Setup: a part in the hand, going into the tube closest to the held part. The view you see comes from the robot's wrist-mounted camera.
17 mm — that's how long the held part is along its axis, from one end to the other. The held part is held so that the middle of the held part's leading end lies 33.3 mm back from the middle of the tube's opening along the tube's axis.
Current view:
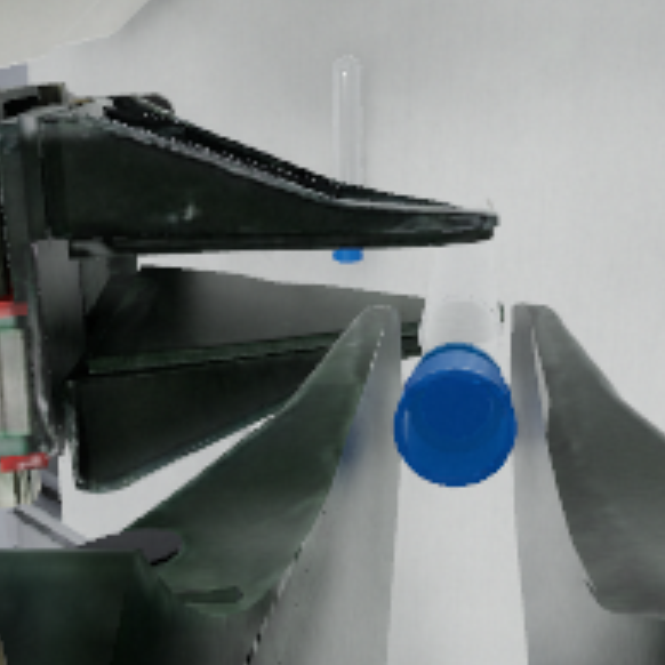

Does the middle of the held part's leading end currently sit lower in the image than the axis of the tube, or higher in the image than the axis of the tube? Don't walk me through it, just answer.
higher
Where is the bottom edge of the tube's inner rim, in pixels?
(460, 373)
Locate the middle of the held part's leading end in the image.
(457, 383)
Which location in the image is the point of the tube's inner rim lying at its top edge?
(460, 297)
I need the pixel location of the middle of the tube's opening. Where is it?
(460, 335)
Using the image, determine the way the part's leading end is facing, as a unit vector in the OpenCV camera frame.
[0.01, -0.17, 0.98]
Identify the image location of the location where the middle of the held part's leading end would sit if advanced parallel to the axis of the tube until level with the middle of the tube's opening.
(461, 319)
